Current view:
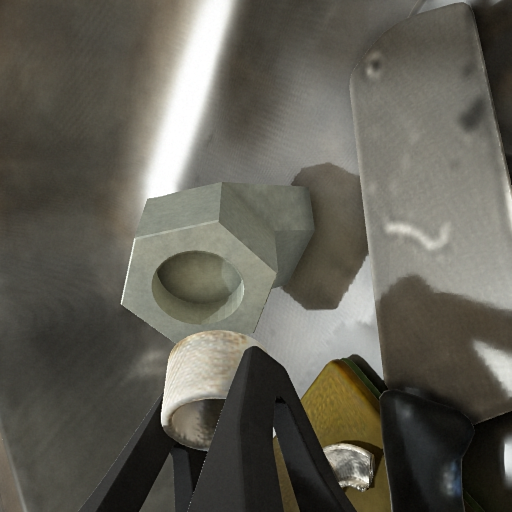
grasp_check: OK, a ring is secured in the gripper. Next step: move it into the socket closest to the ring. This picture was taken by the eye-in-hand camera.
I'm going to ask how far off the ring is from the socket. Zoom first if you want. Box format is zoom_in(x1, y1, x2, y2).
zoom_in(70, 210, 340, 480)
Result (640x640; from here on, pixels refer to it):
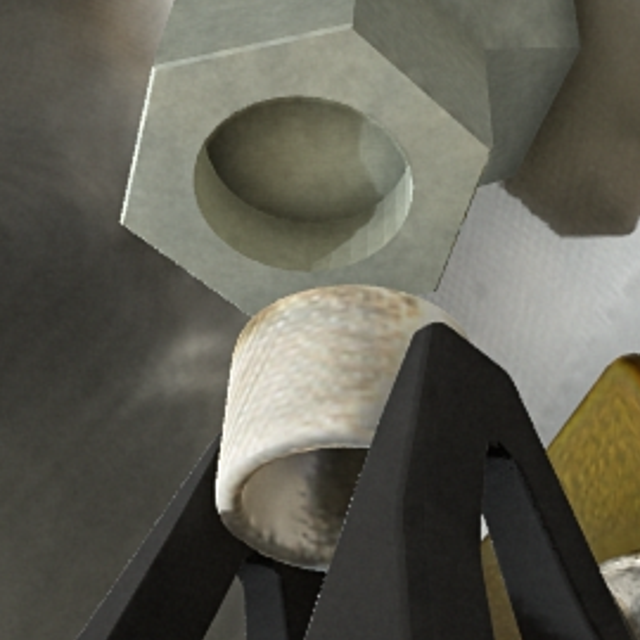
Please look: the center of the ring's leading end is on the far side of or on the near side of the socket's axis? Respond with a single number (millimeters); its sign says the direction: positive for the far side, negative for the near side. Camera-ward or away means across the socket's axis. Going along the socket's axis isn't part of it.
-2.7
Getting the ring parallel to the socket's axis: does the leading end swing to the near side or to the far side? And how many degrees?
far side, 9°
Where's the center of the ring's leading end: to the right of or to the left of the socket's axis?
right
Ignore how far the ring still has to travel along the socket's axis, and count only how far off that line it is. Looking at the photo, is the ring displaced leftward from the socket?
No
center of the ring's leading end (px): (355, 360)
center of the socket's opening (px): (303, 187)
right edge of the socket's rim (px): (412, 196)
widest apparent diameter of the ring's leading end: 240 px
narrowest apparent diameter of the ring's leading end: 146 px
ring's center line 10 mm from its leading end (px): (352, 430)
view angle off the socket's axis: 37°
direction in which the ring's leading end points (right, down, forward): [-0.02, -0.67, 0.74]
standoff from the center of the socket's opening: 37.5 mm
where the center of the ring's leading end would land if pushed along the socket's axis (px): (364, 178)
